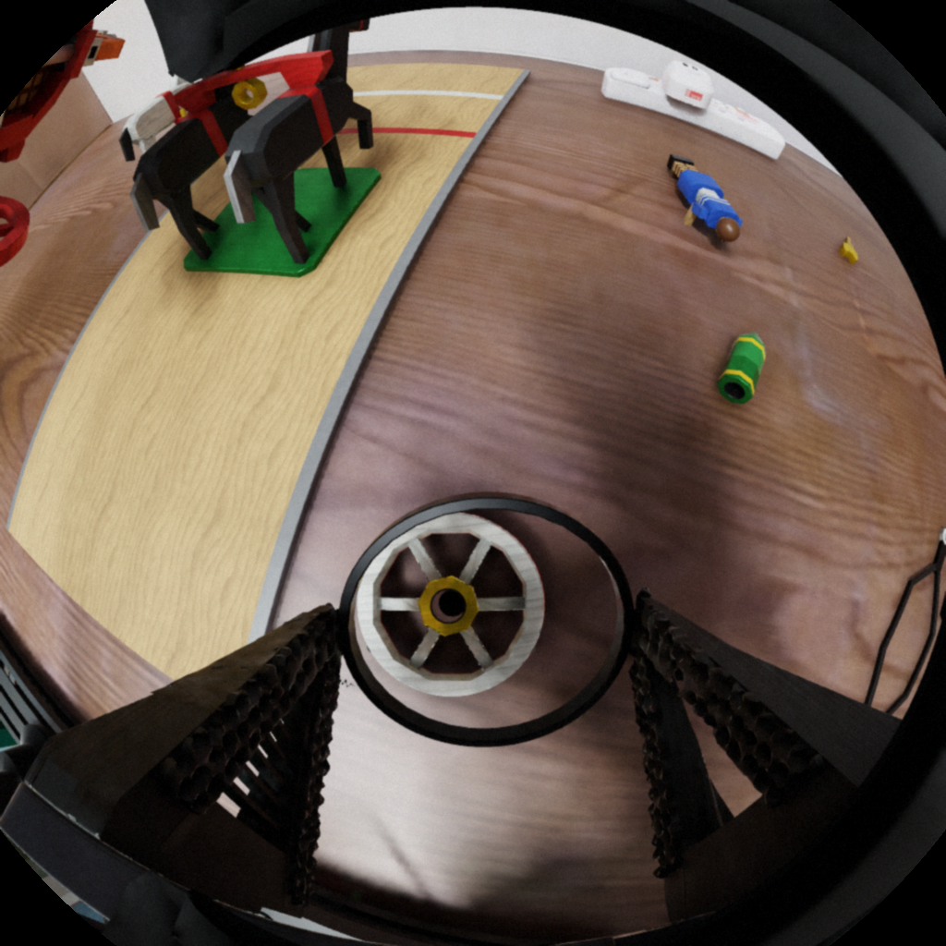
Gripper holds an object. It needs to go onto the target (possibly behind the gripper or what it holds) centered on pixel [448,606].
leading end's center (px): [486, 633]
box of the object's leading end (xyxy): [344, 492, 626, 733]
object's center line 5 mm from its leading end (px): [487, 643]
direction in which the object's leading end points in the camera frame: [0.00, -0.15, 0.99]

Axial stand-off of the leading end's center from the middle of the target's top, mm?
Unclear from nearly end-on: about 23 to 37 mm. A look from the side would settle it.
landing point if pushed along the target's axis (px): [484, 621]

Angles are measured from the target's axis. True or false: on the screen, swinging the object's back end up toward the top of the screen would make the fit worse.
False

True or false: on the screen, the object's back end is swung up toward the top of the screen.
False

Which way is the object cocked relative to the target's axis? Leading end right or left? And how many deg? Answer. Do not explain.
0 deg

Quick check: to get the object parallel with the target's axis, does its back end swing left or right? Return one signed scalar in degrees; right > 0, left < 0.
0

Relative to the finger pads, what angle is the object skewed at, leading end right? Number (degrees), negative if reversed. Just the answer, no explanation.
0

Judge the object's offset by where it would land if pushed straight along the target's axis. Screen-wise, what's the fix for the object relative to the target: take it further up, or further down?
Take it further up on the screen.

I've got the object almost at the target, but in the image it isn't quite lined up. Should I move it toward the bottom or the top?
top
